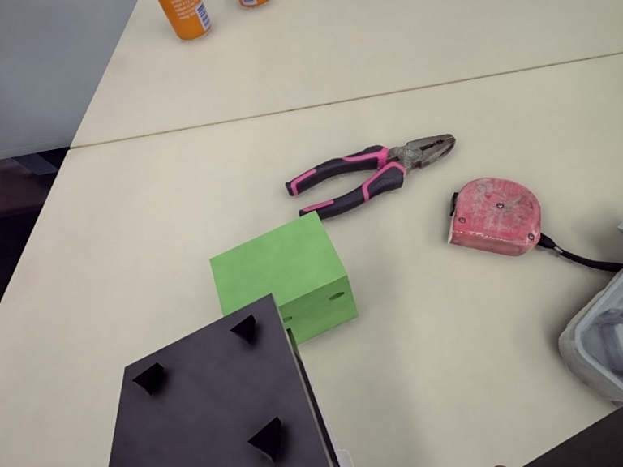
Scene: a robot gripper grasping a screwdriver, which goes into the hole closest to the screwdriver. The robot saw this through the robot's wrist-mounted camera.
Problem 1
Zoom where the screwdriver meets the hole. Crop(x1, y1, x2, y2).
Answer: crop(230, 270, 330, 370)
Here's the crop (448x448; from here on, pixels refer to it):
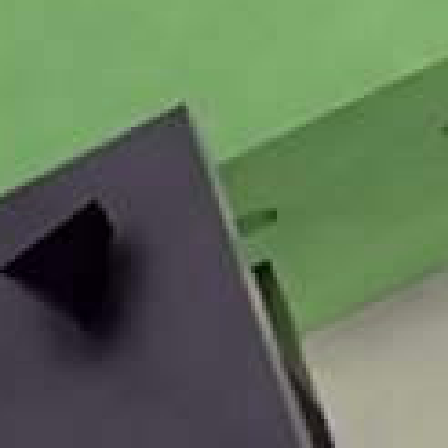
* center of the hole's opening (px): (244, 226)
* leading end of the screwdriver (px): (256, 265)
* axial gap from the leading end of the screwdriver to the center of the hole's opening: 4.8 mm
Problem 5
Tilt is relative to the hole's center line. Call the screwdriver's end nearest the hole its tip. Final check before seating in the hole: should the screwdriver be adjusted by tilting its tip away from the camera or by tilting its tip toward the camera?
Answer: It should be adjusted by tilting its tip 22° toward the camera.
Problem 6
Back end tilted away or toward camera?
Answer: toward
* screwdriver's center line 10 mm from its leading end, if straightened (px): (286, 349)
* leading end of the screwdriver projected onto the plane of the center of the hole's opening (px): (243, 227)
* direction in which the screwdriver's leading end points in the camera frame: [-0.34, -0.53, 0.78]
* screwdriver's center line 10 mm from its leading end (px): (281, 336)
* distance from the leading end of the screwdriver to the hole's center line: 0.1 mm
